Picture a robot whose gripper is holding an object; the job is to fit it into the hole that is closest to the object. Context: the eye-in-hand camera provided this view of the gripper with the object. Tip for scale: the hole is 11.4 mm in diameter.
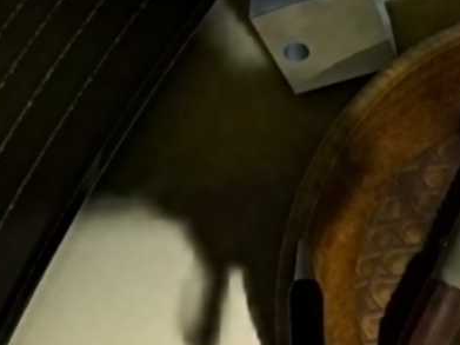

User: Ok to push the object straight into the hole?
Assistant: No. Tilt the object's rear end 3.7 deg farther from the camera, pivoting on its leading end. Shift the object 7.2 mm farther from the camera. Then slide it straight in.
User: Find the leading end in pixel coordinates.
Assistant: (304, 240)
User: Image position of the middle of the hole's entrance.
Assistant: (296, 52)
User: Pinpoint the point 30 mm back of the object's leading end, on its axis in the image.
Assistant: (306, 326)
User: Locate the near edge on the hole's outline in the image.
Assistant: (296, 42)
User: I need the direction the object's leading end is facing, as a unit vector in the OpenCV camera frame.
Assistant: [-0.06, -0.76, 0.64]
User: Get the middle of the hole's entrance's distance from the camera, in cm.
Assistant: 24.3 cm
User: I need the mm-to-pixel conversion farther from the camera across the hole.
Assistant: 1.6
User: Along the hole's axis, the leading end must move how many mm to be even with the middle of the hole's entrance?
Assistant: 95.2 mm
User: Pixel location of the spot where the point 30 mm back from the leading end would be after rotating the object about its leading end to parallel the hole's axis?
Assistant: (308, 328)
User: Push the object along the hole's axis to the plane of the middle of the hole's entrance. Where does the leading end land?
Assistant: (297, 40)
